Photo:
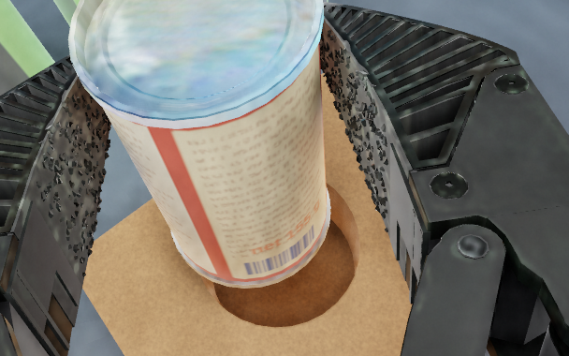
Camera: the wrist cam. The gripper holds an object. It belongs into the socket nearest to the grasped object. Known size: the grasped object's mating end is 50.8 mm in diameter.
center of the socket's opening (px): [275, 243]
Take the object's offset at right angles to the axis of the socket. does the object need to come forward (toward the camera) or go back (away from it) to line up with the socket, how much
forward, 10.6 mm
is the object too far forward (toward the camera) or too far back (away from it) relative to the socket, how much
too far back, 10.6 mm
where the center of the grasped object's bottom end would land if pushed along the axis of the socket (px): [251, 217]
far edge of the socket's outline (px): [254, 170]
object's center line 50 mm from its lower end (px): [223, 121]
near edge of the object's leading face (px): [270, 285]
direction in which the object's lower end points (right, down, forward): [0.17, 0.51, 0.84]
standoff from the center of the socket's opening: 6.0 mm
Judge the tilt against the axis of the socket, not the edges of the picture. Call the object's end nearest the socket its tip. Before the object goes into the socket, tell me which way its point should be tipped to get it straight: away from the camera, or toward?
Away
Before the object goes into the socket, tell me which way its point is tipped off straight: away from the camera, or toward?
Toward
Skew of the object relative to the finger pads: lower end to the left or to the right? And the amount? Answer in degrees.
0°
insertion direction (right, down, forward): [0.15, 0.39, 0.91]
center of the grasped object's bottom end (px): [249, 211]
